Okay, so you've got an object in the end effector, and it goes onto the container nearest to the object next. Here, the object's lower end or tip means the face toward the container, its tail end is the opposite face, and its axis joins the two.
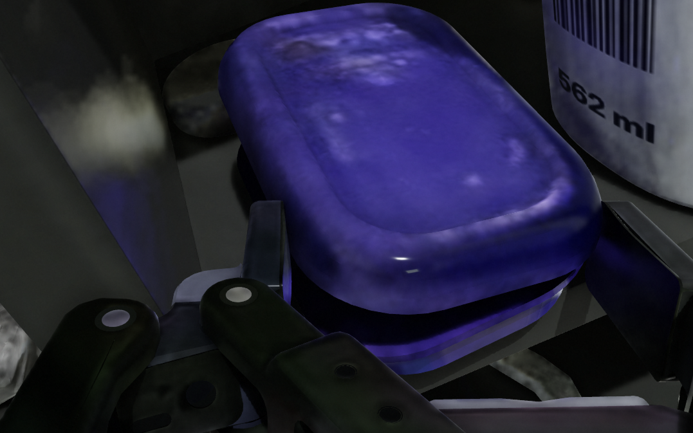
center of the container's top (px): (387, 180)
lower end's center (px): (388, 136)

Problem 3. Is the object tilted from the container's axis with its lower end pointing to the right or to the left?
left

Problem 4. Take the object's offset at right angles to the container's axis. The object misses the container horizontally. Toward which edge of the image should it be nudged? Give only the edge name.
left

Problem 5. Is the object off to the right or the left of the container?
It's off to the right.
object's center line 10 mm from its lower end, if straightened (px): (380, 105)
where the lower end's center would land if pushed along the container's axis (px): (401, 187)
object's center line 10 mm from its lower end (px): (391, 104)

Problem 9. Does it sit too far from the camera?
No.

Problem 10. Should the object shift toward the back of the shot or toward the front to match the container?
Toward the back
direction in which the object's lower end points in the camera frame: [-0.02, 0.76, 0.65]
